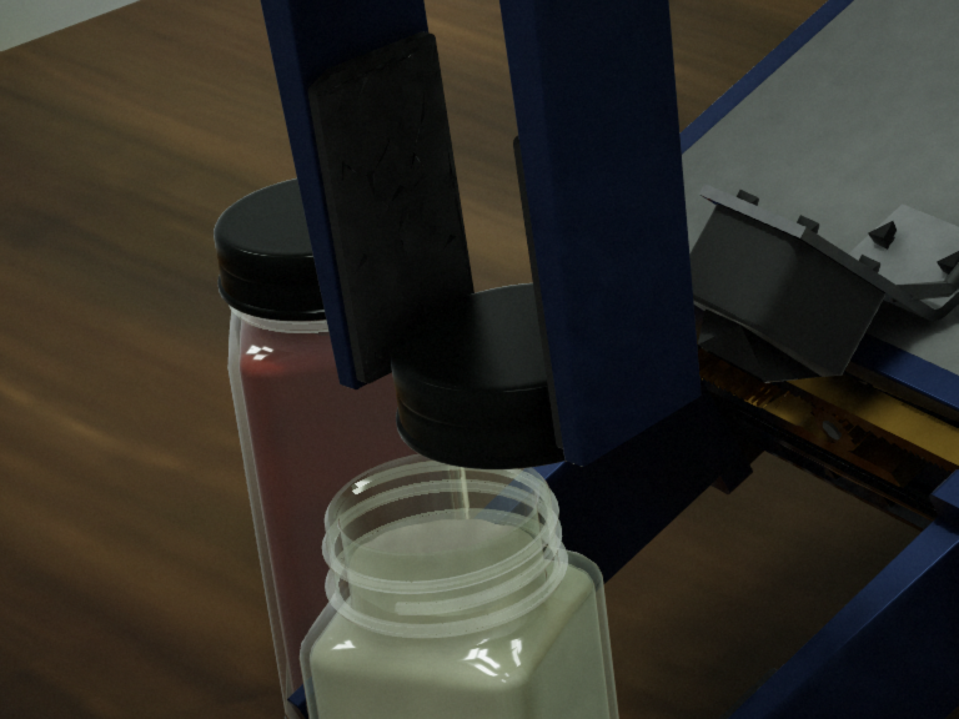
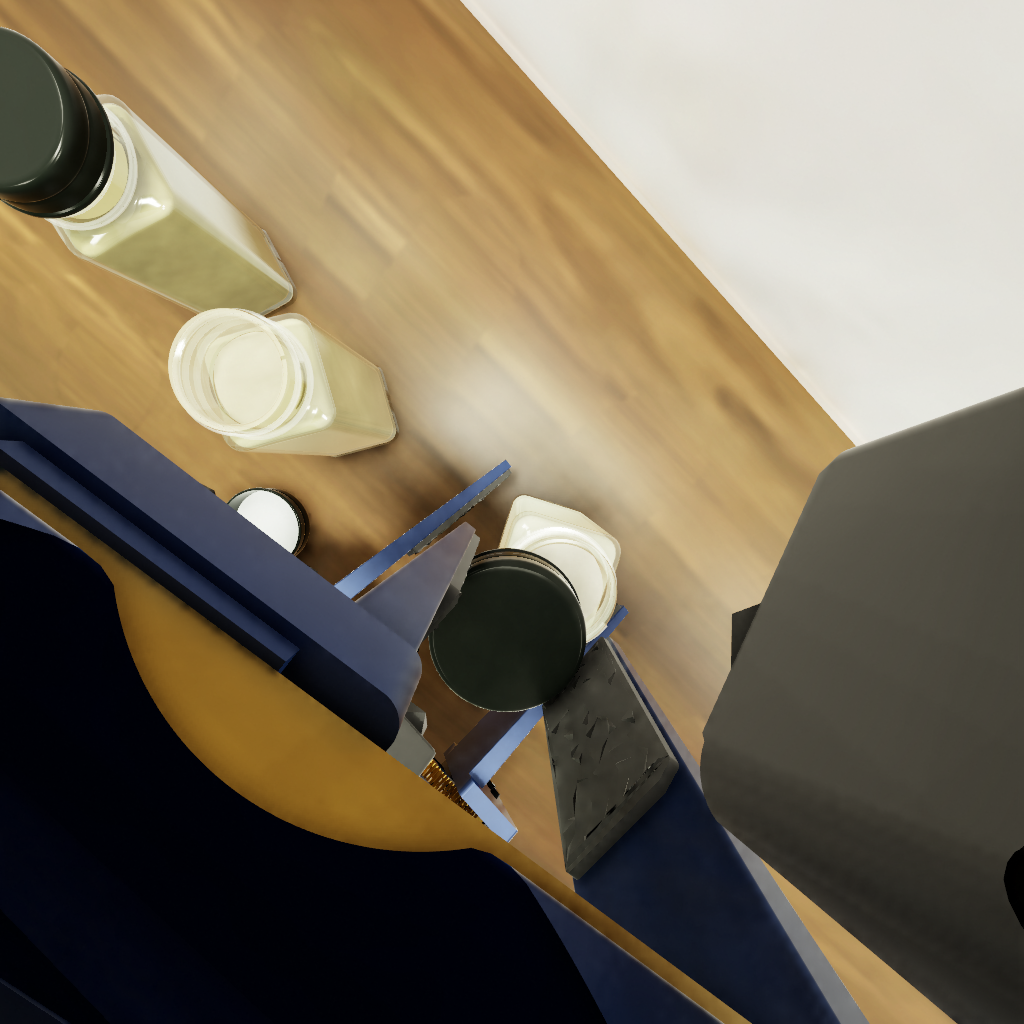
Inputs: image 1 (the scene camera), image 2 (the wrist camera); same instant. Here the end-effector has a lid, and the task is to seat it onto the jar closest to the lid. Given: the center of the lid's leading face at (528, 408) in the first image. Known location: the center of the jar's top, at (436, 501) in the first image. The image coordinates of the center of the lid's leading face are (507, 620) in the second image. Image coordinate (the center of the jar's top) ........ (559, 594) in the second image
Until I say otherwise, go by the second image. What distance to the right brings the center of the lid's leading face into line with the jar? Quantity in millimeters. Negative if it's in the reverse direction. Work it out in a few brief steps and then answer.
Leading end at (507, 620), jar at (559, 594)
Gap along the axis ≈ 13.7 mm
Pushed straight on, it lands at (508, 605)
Its miss has a component of 52.3 px to the left
Scale that way ≈ 3.25 px/mm
Offset = 52.3 / 3.25 = 16.1 mm
Answer: +16.1
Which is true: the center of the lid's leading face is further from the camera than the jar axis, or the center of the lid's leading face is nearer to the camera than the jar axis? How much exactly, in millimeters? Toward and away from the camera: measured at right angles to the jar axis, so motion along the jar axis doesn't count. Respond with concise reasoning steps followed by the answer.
The second image: leading end at (507, 620), jar at (559, 594)
The first image: leading end at (528, 408), jar at (436, 501)
Let g be the gap along the axis, d the offset away from the second image's camera, and s the offset to the right in the second image
s ≈ -16.1 mm
In the second image it looks 2.5 mm out along the axis: 0.3 g + 0.94 d + 0.18 s = 2.5
In the first image it looks 12.4 mm out along the axis: 0.88 g + 0.47 d + 0.02 s = 12.4
Solving: g = 13.7 mm, d = 1.4 mm
Answer: further, 1.4 mm
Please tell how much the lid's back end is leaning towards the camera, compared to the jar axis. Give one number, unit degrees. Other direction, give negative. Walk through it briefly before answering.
If it were straight, the lid would be seen about 20° from end-on
It's seen about 20° from end-on
Its back end leans 20 - 20 = 0°
Answer: 0
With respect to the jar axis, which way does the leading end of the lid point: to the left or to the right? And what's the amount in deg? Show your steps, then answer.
Leading end at (507, 620)
10 mm back along its center line: (507, 634)
If it were straight, that would be at (506, 634)
The difference has a component of 0.9 px to the right
At about 3.91 px/mm, that's 0.9 / 3.91 = 0.2 mm
Its back end leans asin(0.2 / 10) = 1° that way, so its leading end points to the left
Answer: left, 1 deg
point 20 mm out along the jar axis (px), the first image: (420, 387)
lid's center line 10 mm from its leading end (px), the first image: (519, 350)
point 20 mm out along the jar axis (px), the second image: (567, 616)
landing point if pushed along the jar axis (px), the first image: (538, 485)
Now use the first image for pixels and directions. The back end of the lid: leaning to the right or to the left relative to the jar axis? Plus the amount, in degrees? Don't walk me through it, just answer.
left, 1 deg
